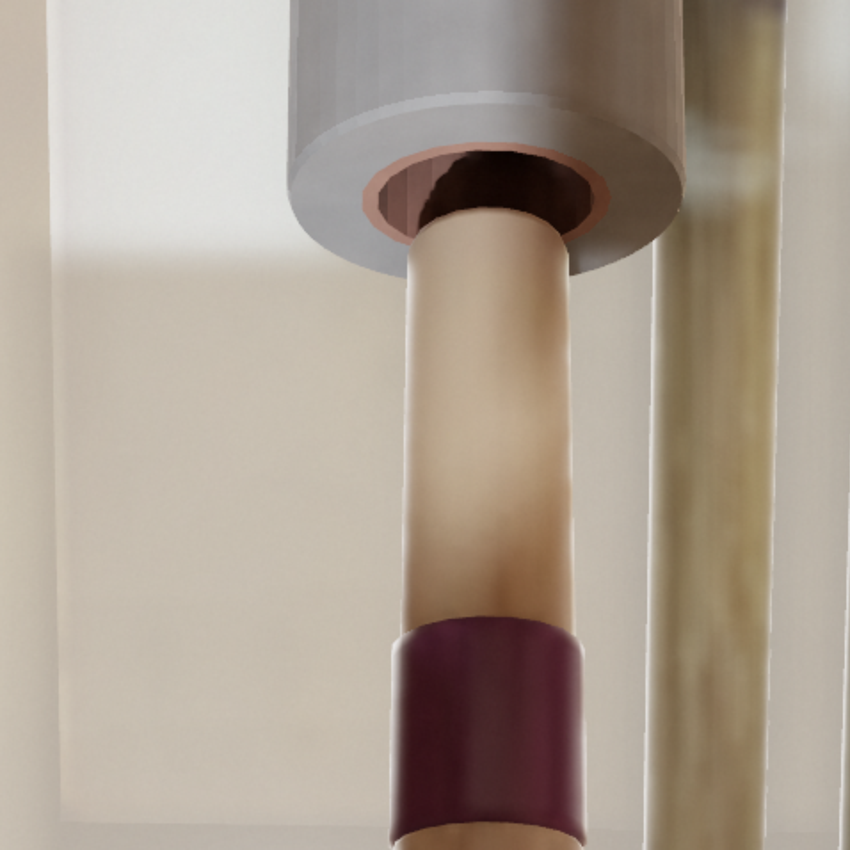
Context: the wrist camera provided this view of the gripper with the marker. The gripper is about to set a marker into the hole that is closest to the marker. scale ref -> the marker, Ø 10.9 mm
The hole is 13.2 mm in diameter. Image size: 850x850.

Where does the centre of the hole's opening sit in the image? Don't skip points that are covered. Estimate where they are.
x=485, y=203

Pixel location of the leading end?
x=487, y=245

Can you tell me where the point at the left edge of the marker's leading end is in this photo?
x=407, y=245

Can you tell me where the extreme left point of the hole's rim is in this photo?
x=376, y=204

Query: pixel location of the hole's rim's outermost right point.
x=594, y=201

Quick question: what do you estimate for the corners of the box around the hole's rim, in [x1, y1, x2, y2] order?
[377, 150, 594, 250]

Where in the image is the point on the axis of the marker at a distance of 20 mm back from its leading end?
x=487, y=548

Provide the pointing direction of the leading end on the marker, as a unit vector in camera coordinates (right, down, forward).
[0.01, -0.95, 0.30]

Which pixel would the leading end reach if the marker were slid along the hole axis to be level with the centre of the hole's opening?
x=487, y=197

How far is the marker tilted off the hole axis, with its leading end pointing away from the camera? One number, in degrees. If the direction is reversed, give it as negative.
6

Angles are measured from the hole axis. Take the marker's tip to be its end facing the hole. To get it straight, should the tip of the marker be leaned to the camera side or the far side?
Lean it 6° to the camera side.

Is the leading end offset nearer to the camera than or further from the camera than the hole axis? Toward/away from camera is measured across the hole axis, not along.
nearer
